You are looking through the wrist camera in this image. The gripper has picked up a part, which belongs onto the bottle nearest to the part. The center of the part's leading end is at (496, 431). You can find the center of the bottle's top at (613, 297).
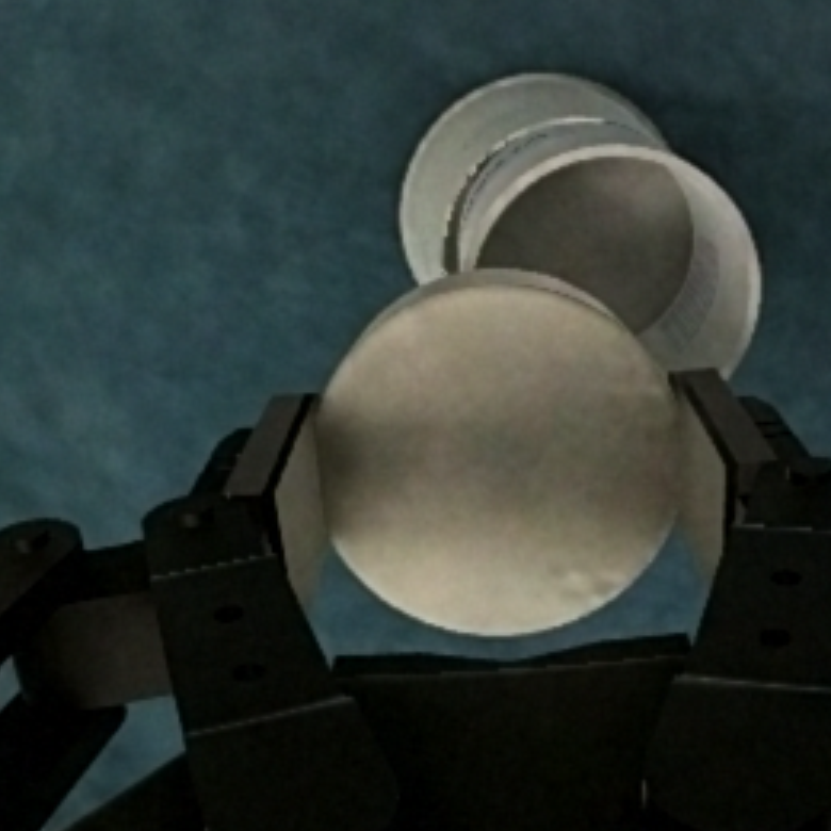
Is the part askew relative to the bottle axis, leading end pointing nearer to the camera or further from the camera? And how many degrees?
4° further
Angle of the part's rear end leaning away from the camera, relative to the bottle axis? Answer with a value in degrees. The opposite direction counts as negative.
-4
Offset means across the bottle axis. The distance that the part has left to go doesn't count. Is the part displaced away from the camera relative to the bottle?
Yes
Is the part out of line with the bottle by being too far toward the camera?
No
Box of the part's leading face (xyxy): [331, 267, 660, 579]
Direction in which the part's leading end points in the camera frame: [-0.05, -0.15, 0.99]
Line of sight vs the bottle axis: 16°
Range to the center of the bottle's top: 16.4 cm
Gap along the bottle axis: 2.7 mm
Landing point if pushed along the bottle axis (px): (496, 425)
